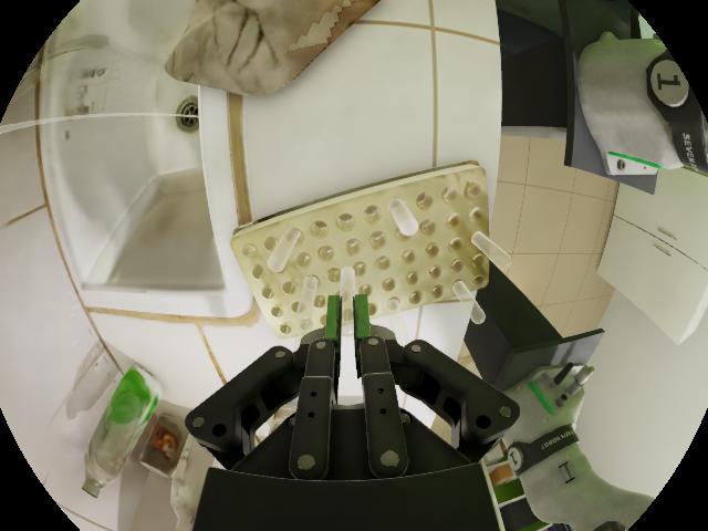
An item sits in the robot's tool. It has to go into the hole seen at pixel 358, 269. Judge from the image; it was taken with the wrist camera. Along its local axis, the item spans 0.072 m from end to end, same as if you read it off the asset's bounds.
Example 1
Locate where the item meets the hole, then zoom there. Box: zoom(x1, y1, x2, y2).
zoom(280, 220, 400, 340)
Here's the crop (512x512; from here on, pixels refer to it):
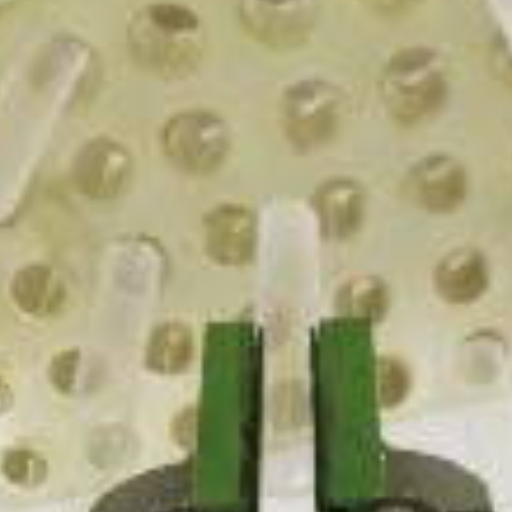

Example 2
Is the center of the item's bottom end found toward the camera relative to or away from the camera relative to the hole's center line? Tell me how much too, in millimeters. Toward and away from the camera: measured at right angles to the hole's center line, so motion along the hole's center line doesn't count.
3.7 mm toward

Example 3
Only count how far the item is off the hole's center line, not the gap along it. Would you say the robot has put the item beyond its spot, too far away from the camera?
No

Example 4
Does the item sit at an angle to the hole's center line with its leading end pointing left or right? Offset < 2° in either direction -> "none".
none

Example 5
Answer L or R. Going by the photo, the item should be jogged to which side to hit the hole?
R

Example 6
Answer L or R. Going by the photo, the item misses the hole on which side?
L
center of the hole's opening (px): (335, 213)
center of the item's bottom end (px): (288, 226)
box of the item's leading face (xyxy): [257, 198, 318, 253]
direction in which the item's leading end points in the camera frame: [-0.02, -0.43, 0.90]
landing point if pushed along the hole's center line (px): (288, 198)
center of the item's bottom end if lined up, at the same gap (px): (338, 241)
